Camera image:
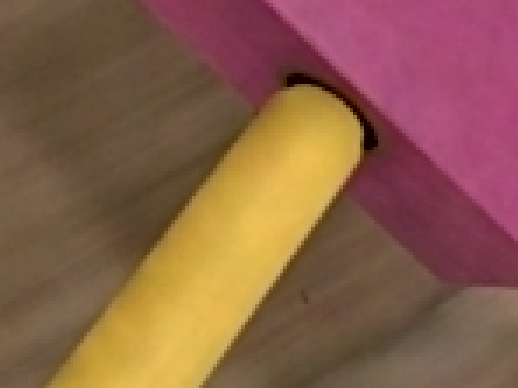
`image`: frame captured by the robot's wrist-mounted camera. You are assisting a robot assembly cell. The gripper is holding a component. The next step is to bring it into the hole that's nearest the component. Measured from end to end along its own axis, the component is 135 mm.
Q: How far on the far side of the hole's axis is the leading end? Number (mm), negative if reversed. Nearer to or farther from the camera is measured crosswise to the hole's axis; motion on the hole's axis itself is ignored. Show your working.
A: Leading end at (326, 113), hole at (331, 112)
Gap along the axis ≈ 1.2 mm
Pushed straight in, it lands at (331, 106)
Its miss has a component of 4.1 px toward the camera
Scale that way ≈ 2.34 px/mm
Offset = 4.1 / 2.34 = 1.8 mm
Answer: -1.8

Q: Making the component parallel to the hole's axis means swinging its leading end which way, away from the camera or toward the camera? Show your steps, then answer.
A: If it were straight, the component would be seen about 71° from end-on
It's seen about 64° from end-on
Its rear end leans 71 - 64 = 7° toward the camera, so its leading end points away from the camera
Answer: Toward

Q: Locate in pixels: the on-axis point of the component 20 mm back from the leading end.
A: (245, 225)

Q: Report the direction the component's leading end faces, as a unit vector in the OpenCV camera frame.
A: [0.55, -0.65, 0.53]

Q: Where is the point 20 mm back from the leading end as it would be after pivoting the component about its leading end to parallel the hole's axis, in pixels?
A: (238, 228)

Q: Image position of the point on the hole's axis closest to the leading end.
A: (326, 118)
